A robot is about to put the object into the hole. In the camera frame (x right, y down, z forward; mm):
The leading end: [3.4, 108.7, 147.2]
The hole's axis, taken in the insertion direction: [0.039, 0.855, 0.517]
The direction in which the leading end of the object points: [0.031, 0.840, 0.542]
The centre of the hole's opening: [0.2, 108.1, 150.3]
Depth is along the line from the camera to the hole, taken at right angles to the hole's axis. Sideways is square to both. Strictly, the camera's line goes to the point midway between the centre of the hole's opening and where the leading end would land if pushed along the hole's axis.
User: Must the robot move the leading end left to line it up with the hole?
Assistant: yes
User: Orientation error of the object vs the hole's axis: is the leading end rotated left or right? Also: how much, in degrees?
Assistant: 0°
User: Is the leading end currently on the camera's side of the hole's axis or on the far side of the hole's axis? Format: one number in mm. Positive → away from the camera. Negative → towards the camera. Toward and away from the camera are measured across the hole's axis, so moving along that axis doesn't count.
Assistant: -3.2
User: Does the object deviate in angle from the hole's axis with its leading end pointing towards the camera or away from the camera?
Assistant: away
